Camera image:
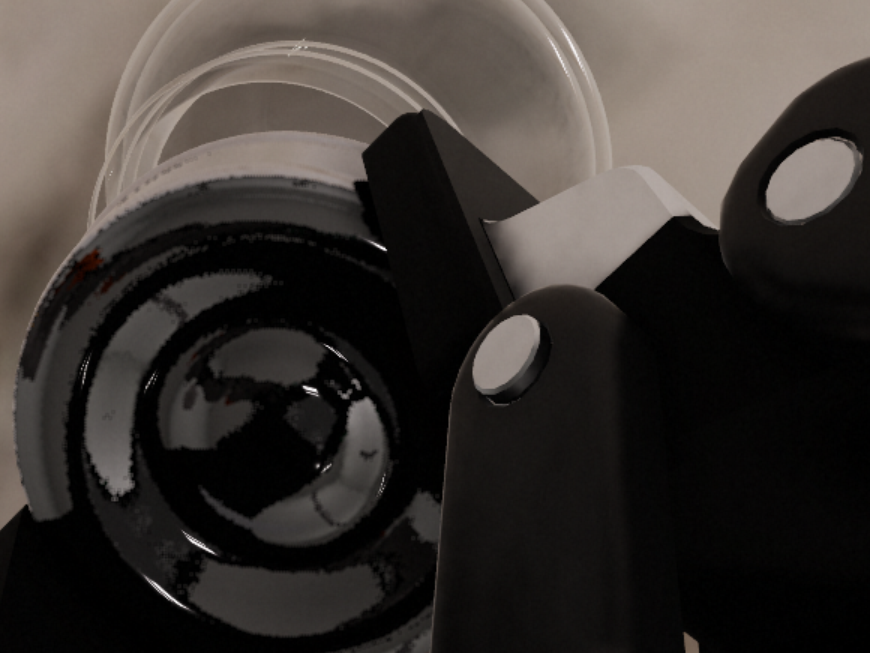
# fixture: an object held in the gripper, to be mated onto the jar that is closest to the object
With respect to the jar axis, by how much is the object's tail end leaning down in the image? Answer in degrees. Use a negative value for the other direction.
0
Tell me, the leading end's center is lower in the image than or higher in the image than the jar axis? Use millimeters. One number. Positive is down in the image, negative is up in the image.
+7
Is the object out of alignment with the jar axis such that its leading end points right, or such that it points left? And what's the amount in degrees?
left, 6°
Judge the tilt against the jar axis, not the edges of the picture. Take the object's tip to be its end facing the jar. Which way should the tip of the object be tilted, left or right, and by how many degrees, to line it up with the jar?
Right, 6 degrees
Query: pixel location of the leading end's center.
(294, 380)
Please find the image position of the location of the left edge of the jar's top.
(81, 249)
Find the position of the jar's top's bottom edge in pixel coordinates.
(272, 463)
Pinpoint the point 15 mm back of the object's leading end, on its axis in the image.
(270, 451)
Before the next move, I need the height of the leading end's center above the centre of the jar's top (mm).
14 mm
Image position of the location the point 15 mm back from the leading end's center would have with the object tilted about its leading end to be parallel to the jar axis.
(252, 448)
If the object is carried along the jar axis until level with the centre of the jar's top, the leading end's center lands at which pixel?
(324, 330)
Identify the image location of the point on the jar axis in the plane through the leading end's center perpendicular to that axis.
(236, 308)
